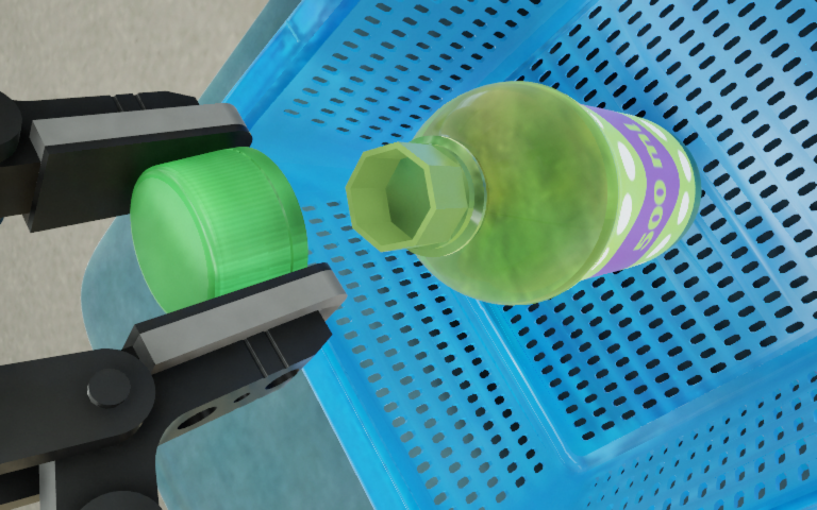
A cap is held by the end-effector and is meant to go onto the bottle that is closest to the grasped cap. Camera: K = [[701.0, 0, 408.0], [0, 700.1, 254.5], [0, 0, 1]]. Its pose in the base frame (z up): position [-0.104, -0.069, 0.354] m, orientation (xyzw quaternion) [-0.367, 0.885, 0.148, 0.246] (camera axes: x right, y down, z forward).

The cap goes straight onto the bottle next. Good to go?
Not yet. Tilt the cap's back end 10° up in the image and 12° towards the camera, pivoting on its leading end. Move the cap 4.8 mm up in the image and 5.5 mm towards the camera. Then slide it straight on.
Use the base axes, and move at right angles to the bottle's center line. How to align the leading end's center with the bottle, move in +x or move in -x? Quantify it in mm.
-x, 0.3 mm
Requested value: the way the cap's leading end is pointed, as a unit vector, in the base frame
[-0.02, -0.27, -0.96]
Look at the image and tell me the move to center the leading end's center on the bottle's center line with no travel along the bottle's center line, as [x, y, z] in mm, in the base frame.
[-0.3, -7.3, 0.0]
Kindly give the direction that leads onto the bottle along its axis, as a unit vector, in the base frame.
[0.00, 0.00, -1.00]
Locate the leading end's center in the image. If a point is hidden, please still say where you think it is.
[258, 227]
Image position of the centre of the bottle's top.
[388, 197]
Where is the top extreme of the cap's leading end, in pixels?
[240, 146]
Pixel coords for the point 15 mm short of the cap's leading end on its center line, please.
[185, 246]
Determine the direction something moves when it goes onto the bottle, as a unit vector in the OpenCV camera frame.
[0.54, -0.08, 0.83]
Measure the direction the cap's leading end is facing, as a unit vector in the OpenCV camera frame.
[0.69, -0.25, 0.68]
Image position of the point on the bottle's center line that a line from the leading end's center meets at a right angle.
[278, 200]
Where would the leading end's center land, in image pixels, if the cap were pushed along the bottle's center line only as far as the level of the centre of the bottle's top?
[370, 219]
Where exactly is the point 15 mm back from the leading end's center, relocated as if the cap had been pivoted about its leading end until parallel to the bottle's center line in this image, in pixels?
[194, 231]
